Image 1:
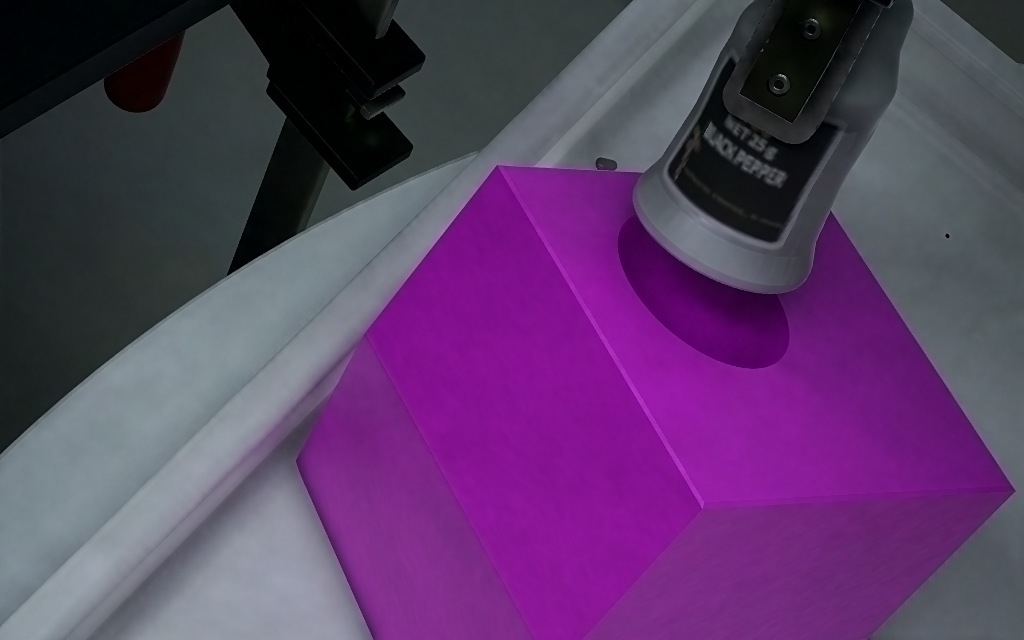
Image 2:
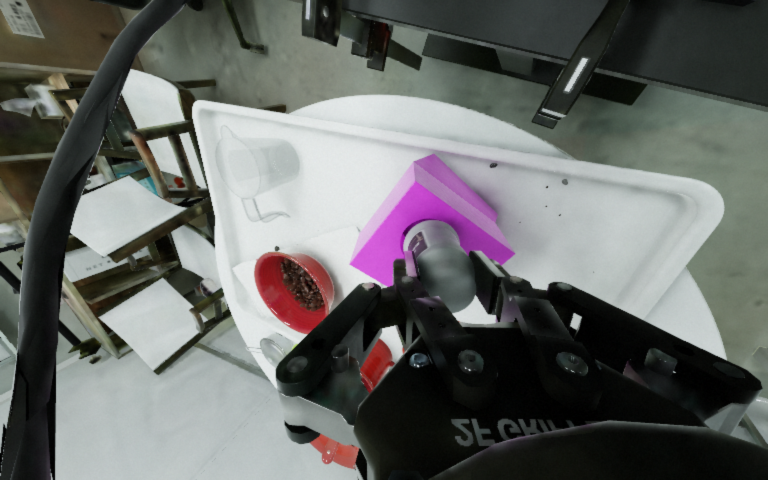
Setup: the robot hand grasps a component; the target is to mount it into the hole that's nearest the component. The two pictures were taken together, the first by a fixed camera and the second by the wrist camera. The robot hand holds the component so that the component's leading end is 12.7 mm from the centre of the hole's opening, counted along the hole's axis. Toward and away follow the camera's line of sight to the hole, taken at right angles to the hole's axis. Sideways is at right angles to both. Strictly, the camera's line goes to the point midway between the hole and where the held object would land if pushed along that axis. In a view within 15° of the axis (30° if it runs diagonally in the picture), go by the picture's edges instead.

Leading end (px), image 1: (719,235)
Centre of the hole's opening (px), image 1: (704,288)
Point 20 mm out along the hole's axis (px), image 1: (754,230)
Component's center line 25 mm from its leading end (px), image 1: (767,146)
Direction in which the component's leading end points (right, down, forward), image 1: [-0.40, 0.77, 0.49]
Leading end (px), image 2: (431,246)
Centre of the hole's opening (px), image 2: (427,243)
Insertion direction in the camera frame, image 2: [0.08, -0.51, 0.86]
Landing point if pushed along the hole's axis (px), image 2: (429,238)
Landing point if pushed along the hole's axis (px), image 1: (687,271)

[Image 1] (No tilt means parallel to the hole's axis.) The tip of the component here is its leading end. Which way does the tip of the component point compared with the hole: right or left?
Right

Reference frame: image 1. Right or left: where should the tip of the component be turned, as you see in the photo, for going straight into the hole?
left

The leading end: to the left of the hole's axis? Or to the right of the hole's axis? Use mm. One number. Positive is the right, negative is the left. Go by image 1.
-5.4

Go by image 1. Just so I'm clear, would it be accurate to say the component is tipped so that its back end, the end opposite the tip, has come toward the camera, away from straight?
No

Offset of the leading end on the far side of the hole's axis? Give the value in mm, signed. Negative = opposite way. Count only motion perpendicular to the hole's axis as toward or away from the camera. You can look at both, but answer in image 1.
+0.8

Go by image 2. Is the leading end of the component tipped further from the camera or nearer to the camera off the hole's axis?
Further
